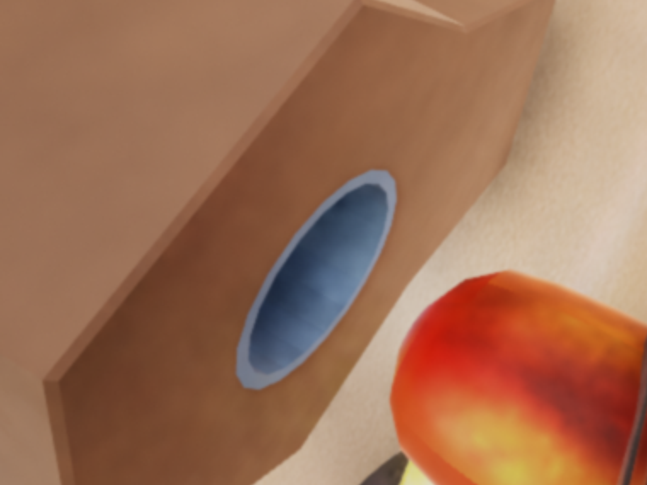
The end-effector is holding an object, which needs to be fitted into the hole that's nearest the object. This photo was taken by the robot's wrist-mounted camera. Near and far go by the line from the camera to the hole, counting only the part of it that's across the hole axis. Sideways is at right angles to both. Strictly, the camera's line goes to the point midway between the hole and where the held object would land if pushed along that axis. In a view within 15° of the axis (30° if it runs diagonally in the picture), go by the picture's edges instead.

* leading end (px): [418, 331]
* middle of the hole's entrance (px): [324, 277]
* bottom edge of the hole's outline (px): [260, 375]
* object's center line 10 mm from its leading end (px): [517, 391]
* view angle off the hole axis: 70°
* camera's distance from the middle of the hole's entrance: 9.3 cm
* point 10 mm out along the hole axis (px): [405, 323]

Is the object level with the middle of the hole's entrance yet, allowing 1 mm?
no
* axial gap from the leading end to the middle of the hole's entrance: 15.1 mm
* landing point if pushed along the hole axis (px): [273, 249]

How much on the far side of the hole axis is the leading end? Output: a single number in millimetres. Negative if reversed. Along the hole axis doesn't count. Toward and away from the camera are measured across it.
-14.7

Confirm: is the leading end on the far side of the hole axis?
no

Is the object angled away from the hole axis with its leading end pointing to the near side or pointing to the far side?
far side

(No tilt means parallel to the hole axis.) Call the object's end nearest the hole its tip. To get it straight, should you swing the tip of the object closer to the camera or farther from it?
closer

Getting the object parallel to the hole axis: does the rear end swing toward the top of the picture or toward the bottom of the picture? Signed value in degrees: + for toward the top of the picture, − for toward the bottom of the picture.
2

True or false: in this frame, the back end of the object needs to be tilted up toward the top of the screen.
True
